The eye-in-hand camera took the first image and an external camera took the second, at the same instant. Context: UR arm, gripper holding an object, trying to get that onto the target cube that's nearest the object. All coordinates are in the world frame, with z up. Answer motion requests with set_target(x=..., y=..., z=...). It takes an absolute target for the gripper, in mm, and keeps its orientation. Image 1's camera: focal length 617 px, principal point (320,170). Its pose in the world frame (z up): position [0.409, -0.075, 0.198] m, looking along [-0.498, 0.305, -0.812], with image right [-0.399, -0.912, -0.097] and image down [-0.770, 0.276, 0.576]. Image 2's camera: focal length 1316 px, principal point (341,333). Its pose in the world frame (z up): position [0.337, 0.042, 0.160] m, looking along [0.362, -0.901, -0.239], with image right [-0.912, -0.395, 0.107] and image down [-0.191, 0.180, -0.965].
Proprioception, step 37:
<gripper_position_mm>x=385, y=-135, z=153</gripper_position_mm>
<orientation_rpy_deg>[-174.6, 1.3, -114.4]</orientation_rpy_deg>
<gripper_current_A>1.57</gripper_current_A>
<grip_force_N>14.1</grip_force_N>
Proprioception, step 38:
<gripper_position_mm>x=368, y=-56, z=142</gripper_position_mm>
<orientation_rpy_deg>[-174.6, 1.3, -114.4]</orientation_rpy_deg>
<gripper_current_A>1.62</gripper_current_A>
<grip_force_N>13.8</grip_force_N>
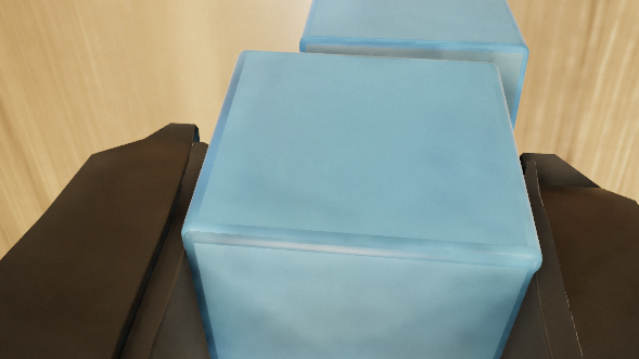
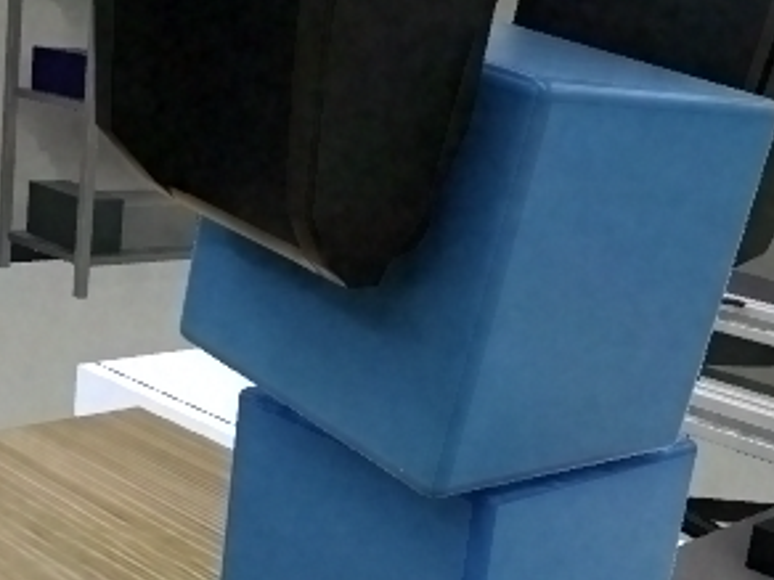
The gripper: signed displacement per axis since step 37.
x=-17, y=79, z=-11
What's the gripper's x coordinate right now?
368 mm
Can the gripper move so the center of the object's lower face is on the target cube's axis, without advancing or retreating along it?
set_target(x=366, y=-61, z=142)
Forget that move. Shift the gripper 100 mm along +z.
set_target(x=368, y=-56, z=242)
